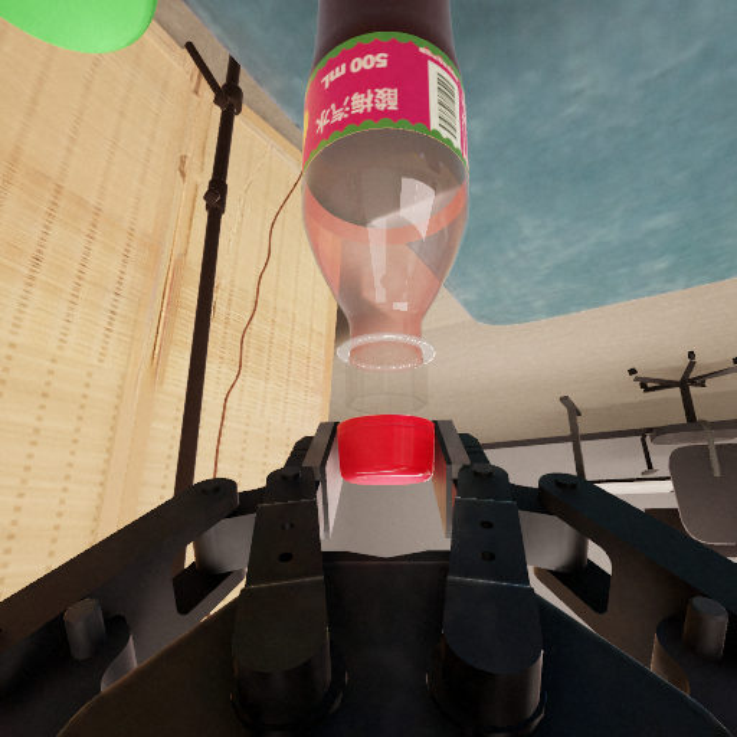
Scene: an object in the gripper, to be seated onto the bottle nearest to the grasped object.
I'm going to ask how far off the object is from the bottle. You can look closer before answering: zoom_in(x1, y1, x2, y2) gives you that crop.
zoom_in(310, 360, 460, 510)
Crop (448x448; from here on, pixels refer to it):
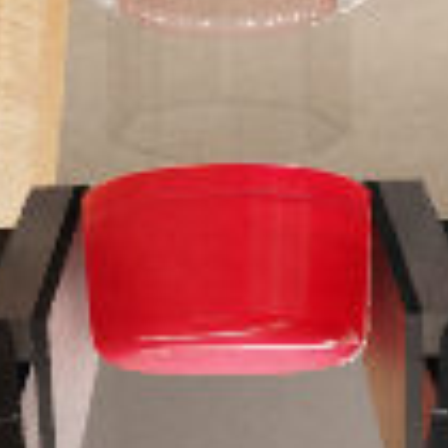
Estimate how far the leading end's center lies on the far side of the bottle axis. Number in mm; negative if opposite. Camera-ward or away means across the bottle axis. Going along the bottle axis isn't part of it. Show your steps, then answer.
Leading end at (225, 197), bottle at (228, 134)
Gap along the axis ≈ 4.8 mm
Pushed straight on, it lands at (225, 155)
Its miss has a component of 21.4 px to the far side
Scale that way ≈ 2.35 px/mm
Offset = 21.4 / 2.35 = 9.1 mm
Final answer: 9.1
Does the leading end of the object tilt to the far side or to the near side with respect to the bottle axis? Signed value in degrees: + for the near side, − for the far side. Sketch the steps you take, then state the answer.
If it were straight, the object would be seen about 77° from end-on
It's seen about 77° from end-on
Its tail end leans 77 - 77 = 0°
Final answer: 0
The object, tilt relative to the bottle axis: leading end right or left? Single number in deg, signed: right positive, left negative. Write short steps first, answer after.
Leading end at (225, 197)
10 mm back along its center line: (227, 288)
If it were straight, that would be at (226, 288)
The difference has a component of 1.4 px right
At about 9.18 px/mm, that's 1.4 / 9.18 = 0.2 mm
Its tail end leans asin(0.2 / 10) = 1° that way, so its leading end points left
Final answer: -1
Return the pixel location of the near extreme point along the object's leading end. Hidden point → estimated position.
(225, 161)
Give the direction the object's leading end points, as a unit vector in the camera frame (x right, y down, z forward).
[-0.01, -0.94, 0.35]
